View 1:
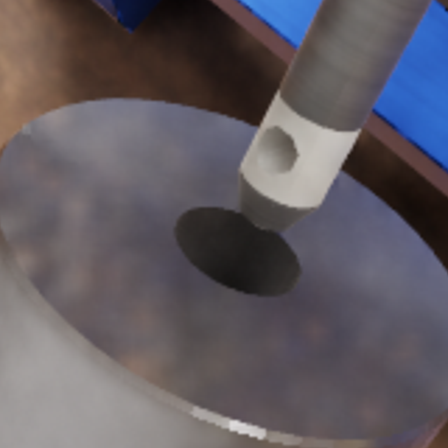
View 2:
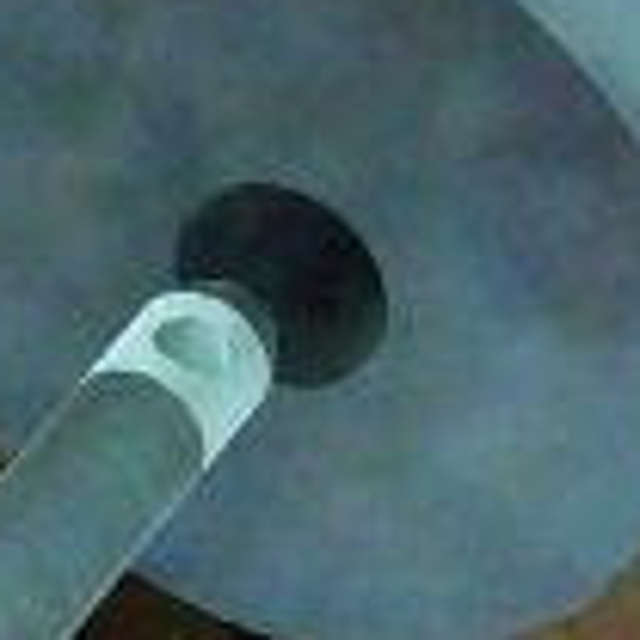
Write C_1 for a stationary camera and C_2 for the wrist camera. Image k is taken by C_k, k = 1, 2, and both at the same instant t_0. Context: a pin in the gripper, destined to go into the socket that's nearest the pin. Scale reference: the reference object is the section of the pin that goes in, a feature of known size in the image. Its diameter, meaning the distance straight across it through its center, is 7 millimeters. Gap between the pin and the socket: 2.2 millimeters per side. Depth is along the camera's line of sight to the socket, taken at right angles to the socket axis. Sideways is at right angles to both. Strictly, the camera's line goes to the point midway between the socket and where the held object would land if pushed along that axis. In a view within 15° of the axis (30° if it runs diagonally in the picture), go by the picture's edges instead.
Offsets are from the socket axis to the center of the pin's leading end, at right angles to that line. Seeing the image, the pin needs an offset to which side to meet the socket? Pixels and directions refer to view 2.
The right
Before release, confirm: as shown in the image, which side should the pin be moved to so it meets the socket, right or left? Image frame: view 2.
Right
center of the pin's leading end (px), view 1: (263, 216)
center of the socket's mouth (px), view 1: (238, 250)
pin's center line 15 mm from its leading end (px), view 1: (348, 53)
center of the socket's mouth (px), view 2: (279, 286)
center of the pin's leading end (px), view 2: (232, 318)
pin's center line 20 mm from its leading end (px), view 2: (43, 545)
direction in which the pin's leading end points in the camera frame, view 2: [0.49, -0.54, 0.68]
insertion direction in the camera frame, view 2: [0.51, -0.51, 0.70]
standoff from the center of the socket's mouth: 4.1 mm
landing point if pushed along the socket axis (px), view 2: (269, 278)
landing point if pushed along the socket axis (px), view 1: (242, 255)
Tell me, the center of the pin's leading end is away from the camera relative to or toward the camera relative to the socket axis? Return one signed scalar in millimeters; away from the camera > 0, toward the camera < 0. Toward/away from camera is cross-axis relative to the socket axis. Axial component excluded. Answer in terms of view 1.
-0.4
